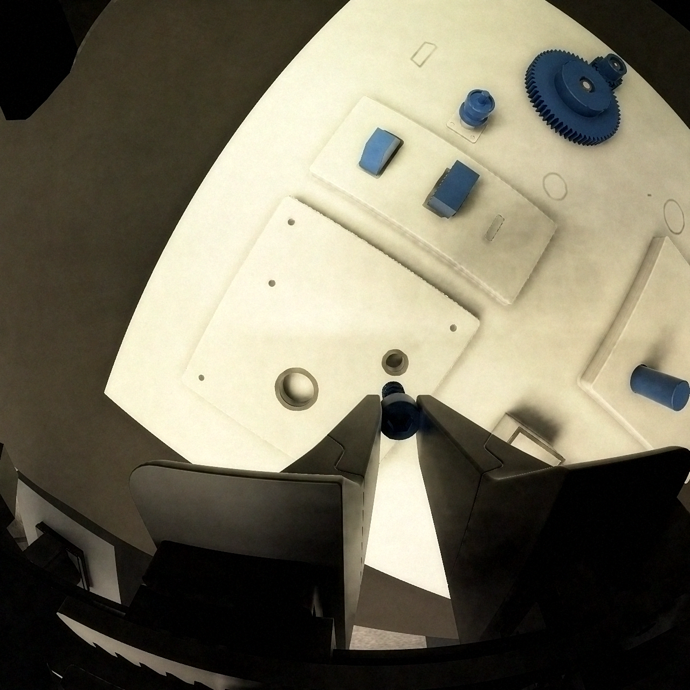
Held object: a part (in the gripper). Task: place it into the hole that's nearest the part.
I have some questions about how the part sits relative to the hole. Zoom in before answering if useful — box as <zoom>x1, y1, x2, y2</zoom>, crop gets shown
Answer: <zoom>320, 330, 420, 430</zoom>
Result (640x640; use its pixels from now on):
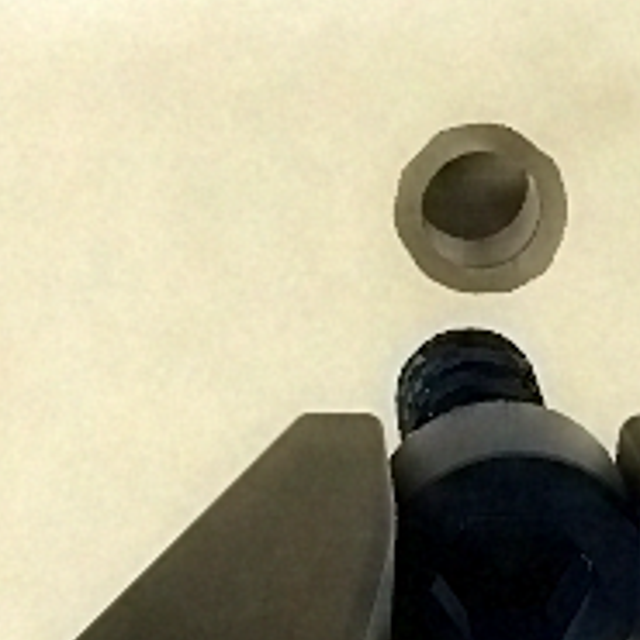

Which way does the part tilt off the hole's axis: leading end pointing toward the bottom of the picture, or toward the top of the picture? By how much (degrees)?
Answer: Up, 2 deg

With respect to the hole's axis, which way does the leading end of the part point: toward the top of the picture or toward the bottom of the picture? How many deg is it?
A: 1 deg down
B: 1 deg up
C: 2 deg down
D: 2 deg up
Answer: D

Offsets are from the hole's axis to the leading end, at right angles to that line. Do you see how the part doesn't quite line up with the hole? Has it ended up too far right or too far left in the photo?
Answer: It's ended up too far left.

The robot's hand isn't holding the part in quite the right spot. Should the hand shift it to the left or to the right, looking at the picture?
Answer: It should shift it to the right.

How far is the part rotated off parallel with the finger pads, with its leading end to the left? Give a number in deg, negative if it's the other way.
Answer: 0

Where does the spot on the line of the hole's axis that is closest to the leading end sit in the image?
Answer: (530, 342)

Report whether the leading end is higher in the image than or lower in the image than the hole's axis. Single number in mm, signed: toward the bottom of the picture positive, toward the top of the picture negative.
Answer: 3.0

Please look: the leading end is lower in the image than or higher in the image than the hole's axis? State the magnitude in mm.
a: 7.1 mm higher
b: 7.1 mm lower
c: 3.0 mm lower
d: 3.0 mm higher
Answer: c

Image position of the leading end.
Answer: (465, 392)

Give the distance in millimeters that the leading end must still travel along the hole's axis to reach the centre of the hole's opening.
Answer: Can't tell exactly when looking along the axis: about 27 to 45 mm. A look from the side would help.

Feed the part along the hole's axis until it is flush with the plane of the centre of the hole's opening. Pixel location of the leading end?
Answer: (430, 249)

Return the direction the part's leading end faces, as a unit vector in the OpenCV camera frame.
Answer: [0.05, -0.19, 0.98]

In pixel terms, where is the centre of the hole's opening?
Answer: (481, 210)
